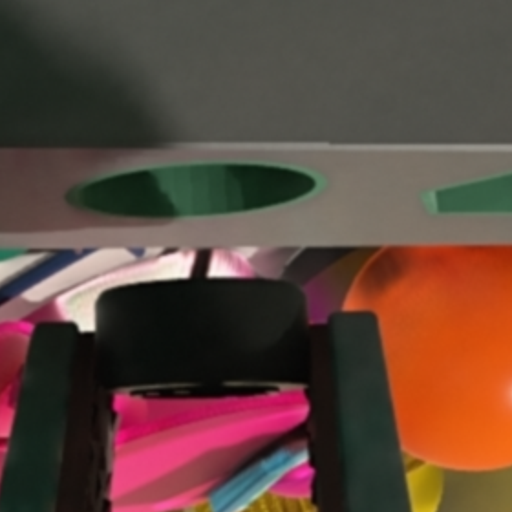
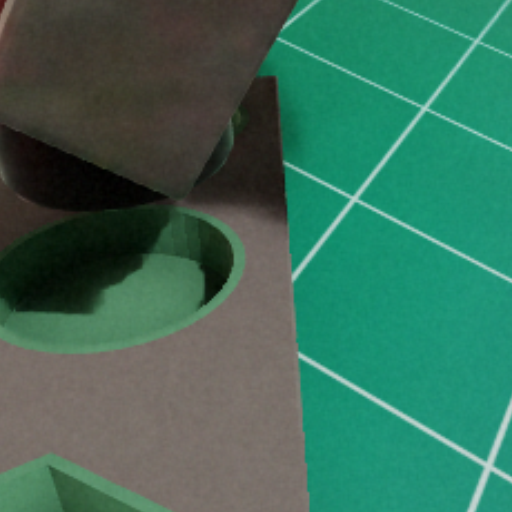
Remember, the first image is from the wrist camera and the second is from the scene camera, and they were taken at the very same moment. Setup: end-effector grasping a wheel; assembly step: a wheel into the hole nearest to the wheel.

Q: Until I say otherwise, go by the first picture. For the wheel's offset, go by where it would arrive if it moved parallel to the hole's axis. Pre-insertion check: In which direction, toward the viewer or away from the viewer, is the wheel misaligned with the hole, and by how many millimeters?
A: Toward the viewer, 3.4 mm
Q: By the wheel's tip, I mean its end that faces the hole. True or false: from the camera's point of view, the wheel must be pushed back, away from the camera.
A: True
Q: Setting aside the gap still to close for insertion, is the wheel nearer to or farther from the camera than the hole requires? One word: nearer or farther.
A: nearer
